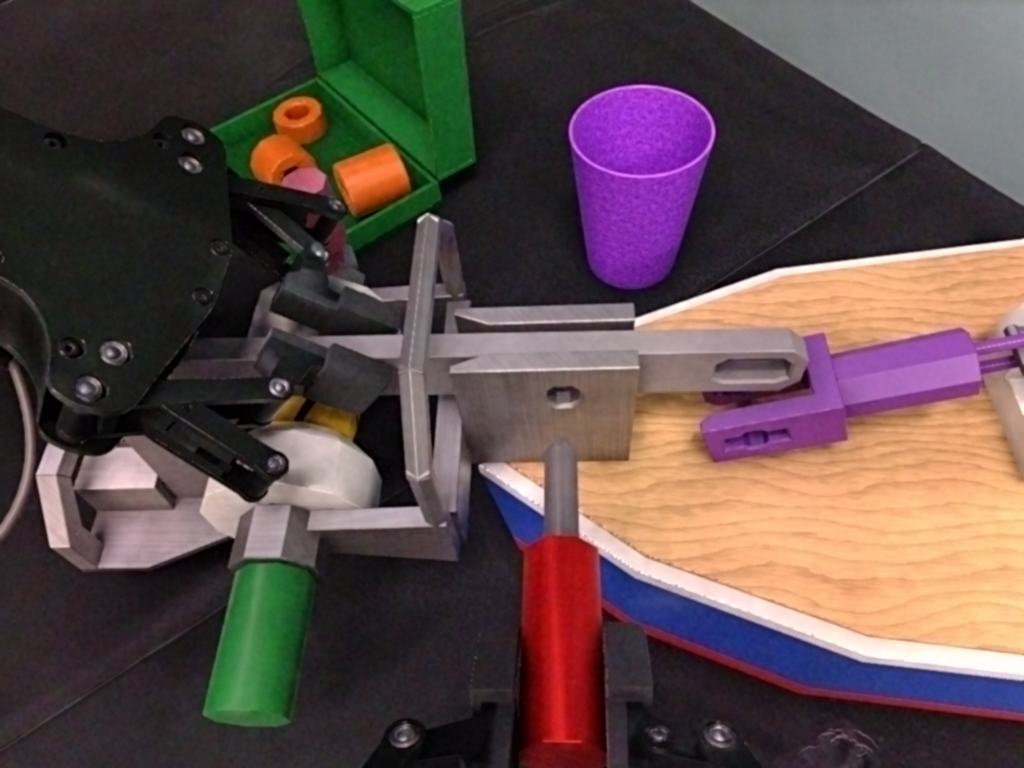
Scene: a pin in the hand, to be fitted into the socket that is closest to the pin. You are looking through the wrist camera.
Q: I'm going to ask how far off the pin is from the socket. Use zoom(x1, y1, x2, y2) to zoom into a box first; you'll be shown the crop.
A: zoom(430, 300, 700, 570)
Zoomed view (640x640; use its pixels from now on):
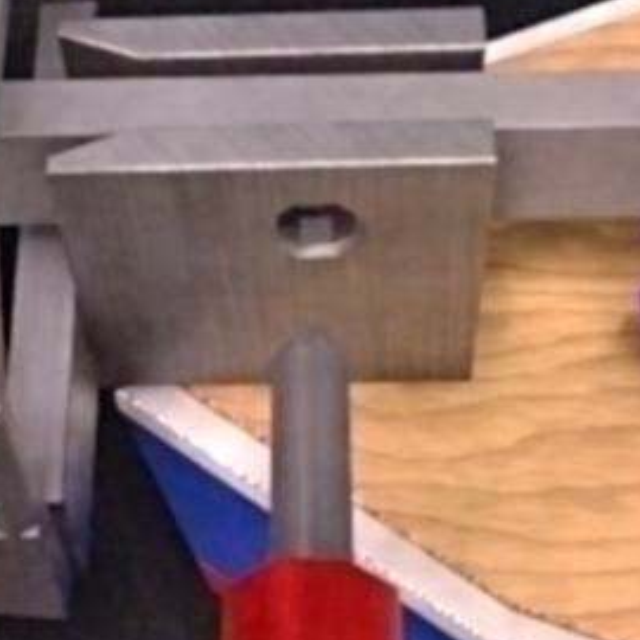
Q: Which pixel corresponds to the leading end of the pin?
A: [310, 335]
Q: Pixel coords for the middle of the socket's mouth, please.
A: [316, 230]
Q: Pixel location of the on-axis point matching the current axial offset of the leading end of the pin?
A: [319, 377]
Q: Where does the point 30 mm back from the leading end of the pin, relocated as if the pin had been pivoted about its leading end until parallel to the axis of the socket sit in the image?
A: [313, 605]
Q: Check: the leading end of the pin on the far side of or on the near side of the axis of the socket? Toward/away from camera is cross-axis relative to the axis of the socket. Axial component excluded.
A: near side
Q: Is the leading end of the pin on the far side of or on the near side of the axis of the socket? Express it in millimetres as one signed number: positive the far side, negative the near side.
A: -9.3
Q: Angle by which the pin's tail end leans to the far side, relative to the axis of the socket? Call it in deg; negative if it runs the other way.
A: -12
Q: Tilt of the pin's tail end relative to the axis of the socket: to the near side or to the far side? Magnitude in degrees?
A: near side, 12 deg
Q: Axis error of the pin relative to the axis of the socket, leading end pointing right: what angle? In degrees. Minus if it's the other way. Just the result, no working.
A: 0
